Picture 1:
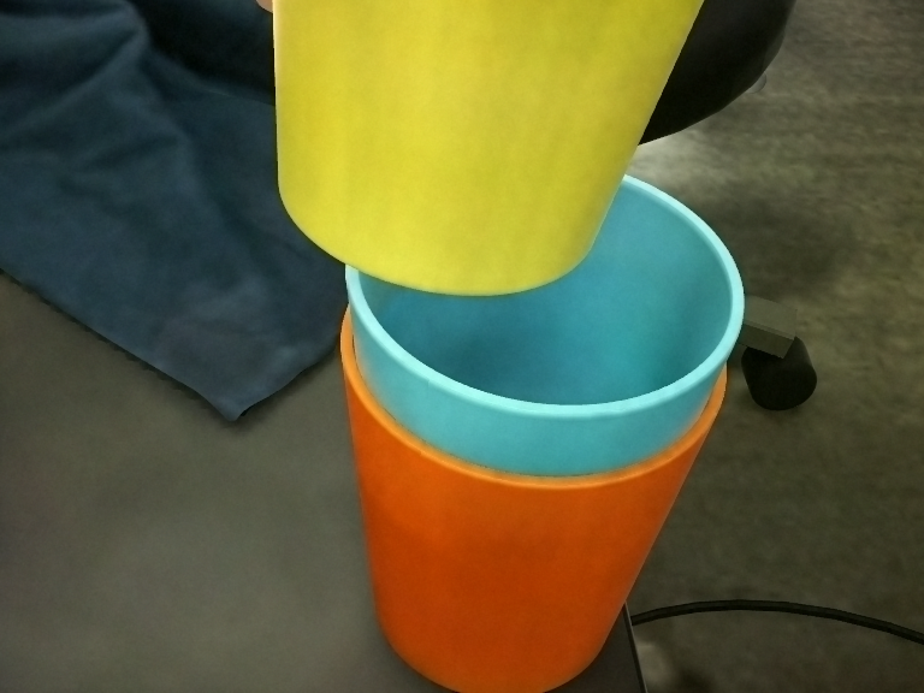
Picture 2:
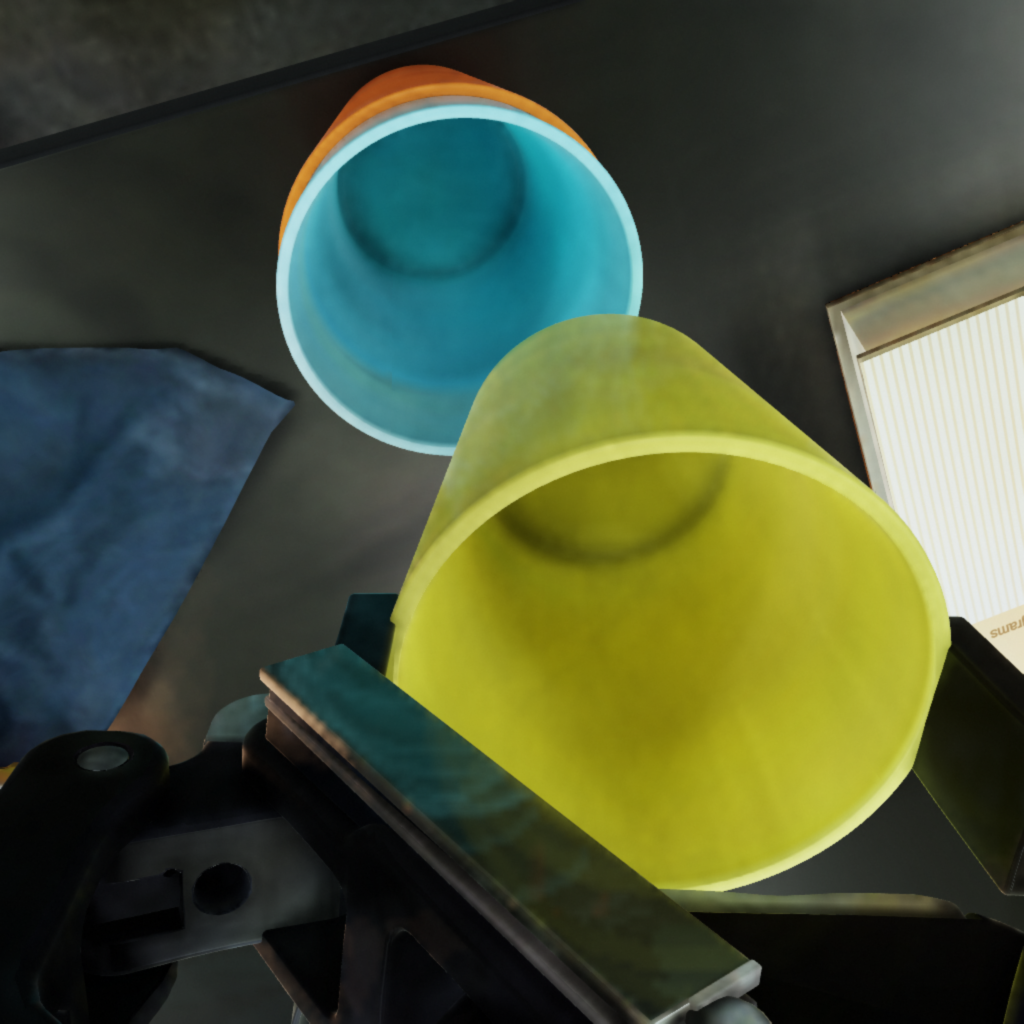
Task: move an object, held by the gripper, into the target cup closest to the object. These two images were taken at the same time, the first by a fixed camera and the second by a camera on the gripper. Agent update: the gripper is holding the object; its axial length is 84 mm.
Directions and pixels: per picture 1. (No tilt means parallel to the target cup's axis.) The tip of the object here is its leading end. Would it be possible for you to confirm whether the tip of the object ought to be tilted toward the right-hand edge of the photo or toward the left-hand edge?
It ought to be tilted toward the right-hand edge.
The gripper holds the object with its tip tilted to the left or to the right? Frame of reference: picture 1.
The tip is tilted to the left.
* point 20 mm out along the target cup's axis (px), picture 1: (559, 191)
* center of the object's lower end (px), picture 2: (602, 443)
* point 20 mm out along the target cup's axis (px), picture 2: (474, 333)
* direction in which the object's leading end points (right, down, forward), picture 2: [-0.03, -0.47, 0.88]
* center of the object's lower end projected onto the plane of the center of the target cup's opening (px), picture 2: (573, 377)
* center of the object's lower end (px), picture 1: (437, 206)
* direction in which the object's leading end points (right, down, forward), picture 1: [-0.18, 0.79, 0.59]
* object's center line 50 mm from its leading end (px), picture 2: (633, 570)
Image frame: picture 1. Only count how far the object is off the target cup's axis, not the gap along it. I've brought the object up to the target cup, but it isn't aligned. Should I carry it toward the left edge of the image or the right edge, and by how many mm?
The right edge, 21.5 mm
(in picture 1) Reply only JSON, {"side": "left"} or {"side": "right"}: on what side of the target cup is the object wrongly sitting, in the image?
{"side": "left"}
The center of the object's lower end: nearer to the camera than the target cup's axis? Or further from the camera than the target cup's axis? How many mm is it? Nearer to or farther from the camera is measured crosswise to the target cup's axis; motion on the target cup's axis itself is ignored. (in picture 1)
nearer, 23.9 mm
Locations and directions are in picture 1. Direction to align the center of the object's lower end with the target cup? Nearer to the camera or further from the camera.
further
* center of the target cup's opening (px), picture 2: (463, 296)
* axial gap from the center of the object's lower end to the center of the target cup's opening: 31.0 mm
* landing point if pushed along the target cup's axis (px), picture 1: (423, 338)
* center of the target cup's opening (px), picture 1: (546, 272)
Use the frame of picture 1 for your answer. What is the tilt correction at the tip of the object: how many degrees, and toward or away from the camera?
6.2° away from the camera
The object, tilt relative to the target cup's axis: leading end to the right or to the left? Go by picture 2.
right
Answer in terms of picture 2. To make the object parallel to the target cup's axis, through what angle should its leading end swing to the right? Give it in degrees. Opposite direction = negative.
-4.6
